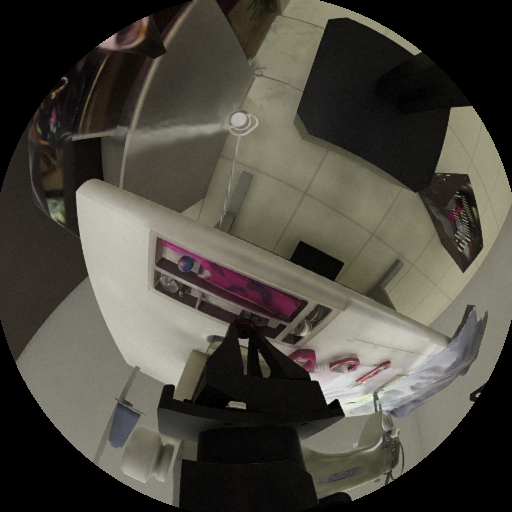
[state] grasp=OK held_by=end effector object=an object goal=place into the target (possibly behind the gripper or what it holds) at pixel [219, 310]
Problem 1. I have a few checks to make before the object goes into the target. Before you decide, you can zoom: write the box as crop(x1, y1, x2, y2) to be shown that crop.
crop(120, 210, 300, 390)
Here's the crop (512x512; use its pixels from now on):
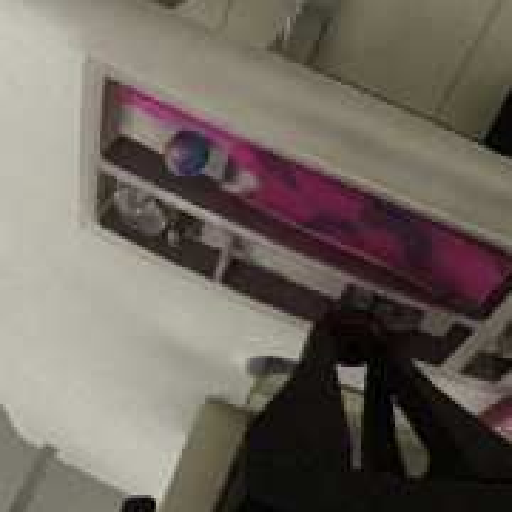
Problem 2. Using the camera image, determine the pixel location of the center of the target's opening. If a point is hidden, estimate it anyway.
(284, 285)
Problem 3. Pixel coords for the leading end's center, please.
(352, 328)
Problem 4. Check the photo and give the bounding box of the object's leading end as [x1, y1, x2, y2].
[321, 306, 383, 348]
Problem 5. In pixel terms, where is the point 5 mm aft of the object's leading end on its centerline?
(352, 338)
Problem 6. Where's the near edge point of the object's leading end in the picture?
(359, 306)
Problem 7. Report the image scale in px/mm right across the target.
2.9
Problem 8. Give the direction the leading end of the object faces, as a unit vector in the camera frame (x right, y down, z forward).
[-0.05, -0.40, 0.92]
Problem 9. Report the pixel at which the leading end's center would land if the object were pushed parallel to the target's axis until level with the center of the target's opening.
(357, 306)
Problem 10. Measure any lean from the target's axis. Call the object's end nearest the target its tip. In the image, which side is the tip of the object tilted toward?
Left
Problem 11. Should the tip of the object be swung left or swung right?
It should be swung right.
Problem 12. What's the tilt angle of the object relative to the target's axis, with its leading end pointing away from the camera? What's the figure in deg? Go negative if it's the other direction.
10.5
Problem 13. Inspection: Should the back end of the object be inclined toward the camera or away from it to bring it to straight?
The back end should be inclined 10.5° away from the camera.
